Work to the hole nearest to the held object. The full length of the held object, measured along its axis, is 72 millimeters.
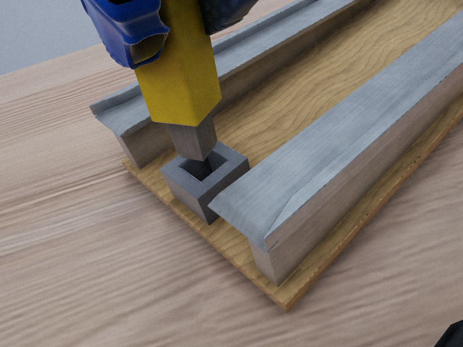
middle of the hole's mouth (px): (202, 163)
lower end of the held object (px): (198, 152)
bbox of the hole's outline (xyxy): [178, 146, 226, 181]
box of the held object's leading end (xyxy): [180, 143, 217, 162]
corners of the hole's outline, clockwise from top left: (178, 166), (204, 146), (226, 160), (199, 181)
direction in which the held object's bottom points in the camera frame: [0.16, 0.76, 0.63]
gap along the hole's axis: 10.5 mm
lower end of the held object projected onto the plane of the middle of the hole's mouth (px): (206, 171)
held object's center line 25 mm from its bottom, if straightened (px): (178, 99)
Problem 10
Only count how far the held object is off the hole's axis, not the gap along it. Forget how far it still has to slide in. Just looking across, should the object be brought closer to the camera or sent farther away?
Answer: farther away
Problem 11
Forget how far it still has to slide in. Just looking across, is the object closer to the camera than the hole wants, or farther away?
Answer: closer
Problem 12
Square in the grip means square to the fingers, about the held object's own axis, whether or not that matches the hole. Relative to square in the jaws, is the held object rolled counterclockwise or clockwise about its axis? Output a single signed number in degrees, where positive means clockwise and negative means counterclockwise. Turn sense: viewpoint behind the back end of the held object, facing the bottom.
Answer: -22
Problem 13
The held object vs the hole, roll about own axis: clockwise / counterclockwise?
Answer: counterclockwise
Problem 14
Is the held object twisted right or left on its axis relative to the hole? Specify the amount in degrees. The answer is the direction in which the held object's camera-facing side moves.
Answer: right, 24°
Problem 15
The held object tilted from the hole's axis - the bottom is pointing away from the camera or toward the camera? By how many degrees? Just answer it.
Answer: toward, 5°
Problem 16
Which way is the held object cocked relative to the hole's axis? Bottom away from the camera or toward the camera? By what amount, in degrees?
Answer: toward, 5°
